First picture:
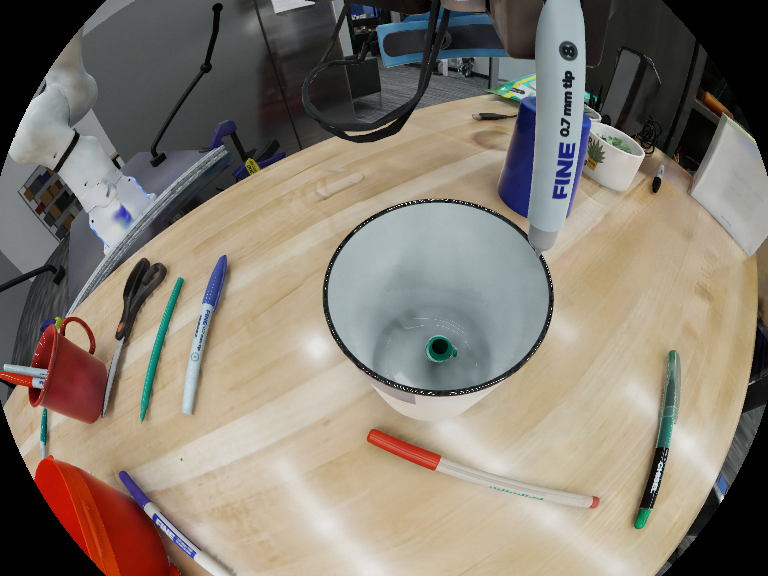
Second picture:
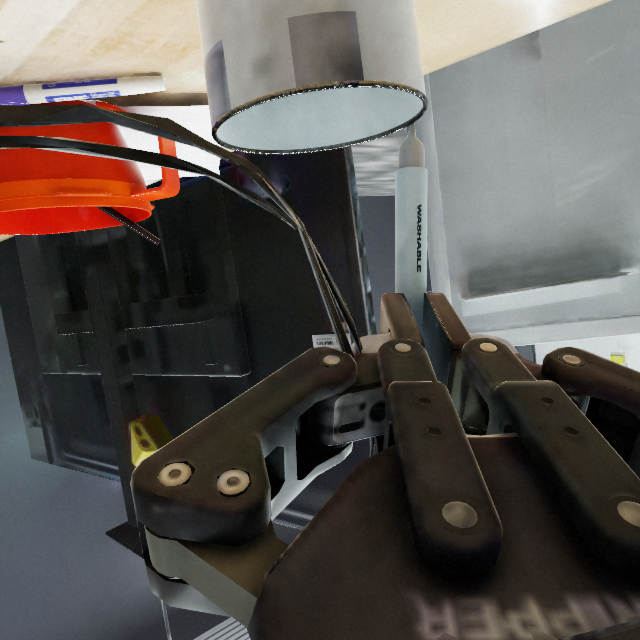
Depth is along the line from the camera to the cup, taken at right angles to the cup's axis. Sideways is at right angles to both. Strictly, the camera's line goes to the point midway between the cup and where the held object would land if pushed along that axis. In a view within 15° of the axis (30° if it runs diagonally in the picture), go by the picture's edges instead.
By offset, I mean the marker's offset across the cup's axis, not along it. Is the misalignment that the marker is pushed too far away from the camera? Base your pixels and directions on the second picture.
No
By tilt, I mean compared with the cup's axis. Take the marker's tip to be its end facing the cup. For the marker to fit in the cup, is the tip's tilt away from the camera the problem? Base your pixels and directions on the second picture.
Yes
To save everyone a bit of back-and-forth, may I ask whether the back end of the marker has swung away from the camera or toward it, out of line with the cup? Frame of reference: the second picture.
Toward
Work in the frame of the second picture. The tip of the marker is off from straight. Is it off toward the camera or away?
away
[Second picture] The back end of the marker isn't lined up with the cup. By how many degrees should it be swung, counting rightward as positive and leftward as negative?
+7°
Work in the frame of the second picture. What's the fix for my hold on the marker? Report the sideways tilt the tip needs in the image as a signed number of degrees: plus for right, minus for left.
-7°
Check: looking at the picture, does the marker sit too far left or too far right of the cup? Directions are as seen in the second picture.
Too far right
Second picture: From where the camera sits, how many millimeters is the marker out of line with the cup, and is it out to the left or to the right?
30.6 mm, to the right
